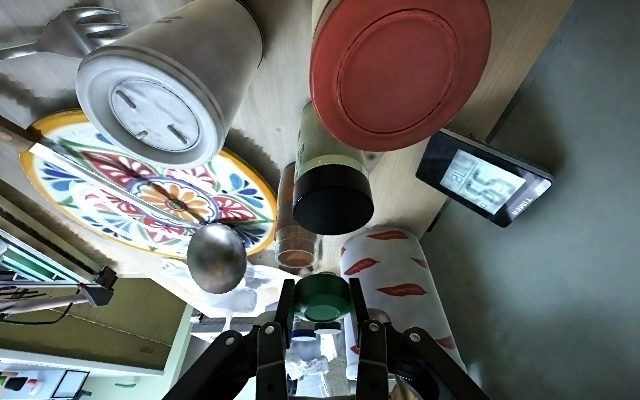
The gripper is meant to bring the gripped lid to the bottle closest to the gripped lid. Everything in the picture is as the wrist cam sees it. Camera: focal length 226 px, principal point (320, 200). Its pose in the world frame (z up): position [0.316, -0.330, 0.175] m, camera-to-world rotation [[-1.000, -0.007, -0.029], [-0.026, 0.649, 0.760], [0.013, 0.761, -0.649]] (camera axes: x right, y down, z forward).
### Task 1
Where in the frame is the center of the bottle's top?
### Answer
(296, 259)

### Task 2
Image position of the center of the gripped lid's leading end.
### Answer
(321, 289)

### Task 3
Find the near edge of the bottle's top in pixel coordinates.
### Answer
(295, 249)

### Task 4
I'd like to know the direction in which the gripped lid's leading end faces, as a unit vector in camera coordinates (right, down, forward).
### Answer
[-0.02, -0.61, 0.79]

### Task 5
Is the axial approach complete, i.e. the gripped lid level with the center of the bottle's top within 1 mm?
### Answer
No

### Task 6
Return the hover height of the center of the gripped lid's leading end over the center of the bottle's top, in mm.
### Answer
28.4 mm

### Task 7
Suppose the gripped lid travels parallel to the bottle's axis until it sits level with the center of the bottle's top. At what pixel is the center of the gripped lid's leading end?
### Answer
(321, 253)

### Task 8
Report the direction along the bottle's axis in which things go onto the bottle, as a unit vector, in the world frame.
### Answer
[0.00, 0.00, -1.00]

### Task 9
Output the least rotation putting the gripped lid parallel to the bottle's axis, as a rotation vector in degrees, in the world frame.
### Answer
[-12, 0, 0]

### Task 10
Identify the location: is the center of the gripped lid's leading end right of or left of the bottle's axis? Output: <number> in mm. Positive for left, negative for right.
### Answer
-20.2

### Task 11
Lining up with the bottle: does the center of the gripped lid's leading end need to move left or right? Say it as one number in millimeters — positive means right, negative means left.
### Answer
-20.2

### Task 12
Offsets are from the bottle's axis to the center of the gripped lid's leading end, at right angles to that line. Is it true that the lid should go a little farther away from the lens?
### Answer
Yes

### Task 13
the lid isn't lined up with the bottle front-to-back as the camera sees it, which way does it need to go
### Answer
back, away from the camera

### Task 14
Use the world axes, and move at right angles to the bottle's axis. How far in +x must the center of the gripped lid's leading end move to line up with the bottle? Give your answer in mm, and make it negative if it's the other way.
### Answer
20.4

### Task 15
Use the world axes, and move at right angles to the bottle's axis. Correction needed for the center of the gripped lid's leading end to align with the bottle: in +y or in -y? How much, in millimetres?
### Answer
+y, 10.1 mm

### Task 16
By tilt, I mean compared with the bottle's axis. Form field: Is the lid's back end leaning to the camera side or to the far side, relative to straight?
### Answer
The back end leans 12° to the camera side.
